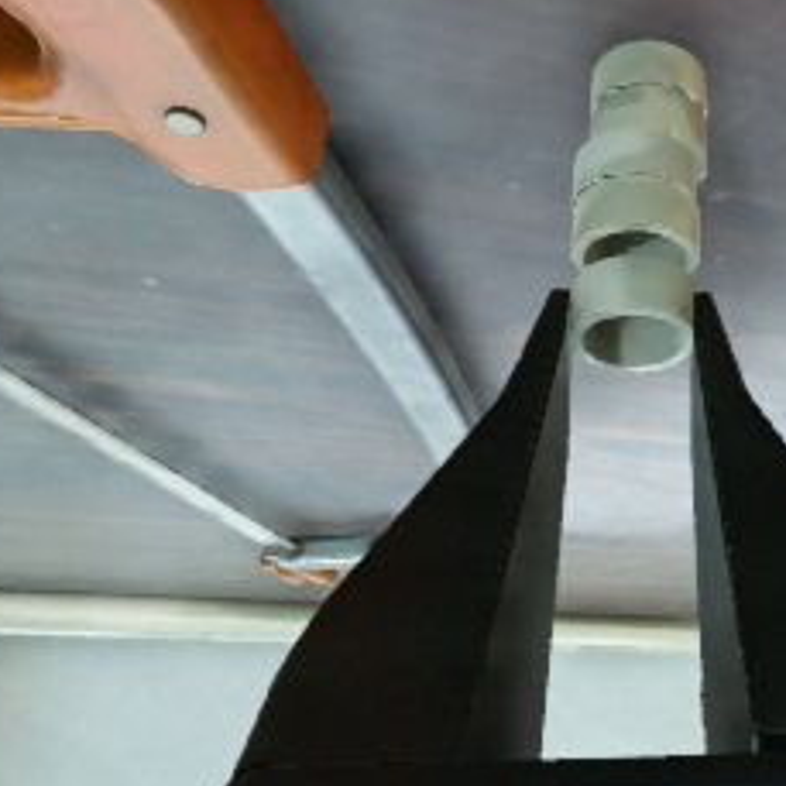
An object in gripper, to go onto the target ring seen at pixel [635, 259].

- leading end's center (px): (634, 289)
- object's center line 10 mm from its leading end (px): (633, 340)
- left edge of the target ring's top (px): (570, 258)
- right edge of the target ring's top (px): (699, 260)
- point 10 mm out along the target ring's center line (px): (634, 312)
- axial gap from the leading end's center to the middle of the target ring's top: 1.3 mm
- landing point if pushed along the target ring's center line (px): (634, 282)
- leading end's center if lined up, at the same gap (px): (635, 266)
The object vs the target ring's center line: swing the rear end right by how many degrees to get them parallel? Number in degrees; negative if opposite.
0
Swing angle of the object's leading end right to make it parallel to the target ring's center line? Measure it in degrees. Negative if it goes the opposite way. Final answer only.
0
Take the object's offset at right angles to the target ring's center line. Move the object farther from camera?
No
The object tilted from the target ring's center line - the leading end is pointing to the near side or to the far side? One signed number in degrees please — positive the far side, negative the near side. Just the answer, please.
+3
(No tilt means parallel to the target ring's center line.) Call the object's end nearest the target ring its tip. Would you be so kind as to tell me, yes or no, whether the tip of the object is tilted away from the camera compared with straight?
Yes
